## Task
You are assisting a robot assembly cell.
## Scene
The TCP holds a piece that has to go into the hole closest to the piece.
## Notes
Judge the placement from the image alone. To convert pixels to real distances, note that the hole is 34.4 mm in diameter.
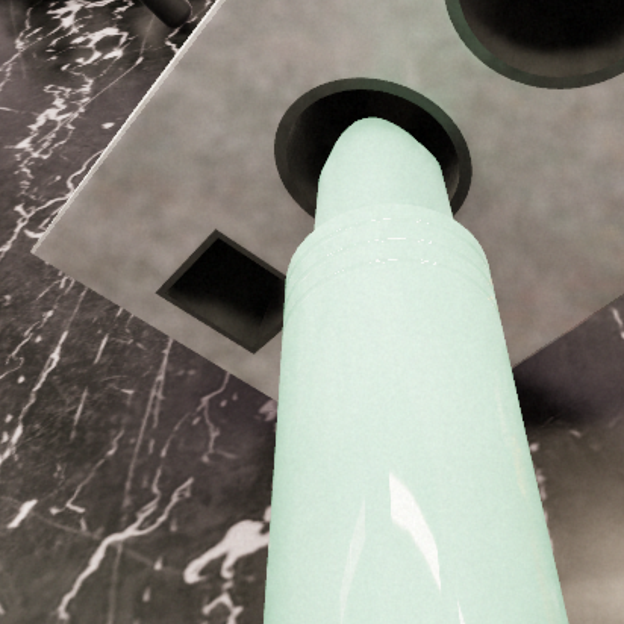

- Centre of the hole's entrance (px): [372, 165]
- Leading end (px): [378, 150]
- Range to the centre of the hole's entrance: 17.3 cm
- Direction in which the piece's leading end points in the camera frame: [-0.09, -0.63, 0.77]
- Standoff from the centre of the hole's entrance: 2 mm
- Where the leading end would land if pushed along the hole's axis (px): [380, 143]
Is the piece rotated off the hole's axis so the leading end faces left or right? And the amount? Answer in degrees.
Left, 12.3°
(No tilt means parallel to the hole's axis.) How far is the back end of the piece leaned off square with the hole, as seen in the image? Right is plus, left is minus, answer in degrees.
12.3°
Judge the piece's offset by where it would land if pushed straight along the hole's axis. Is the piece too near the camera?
Yes
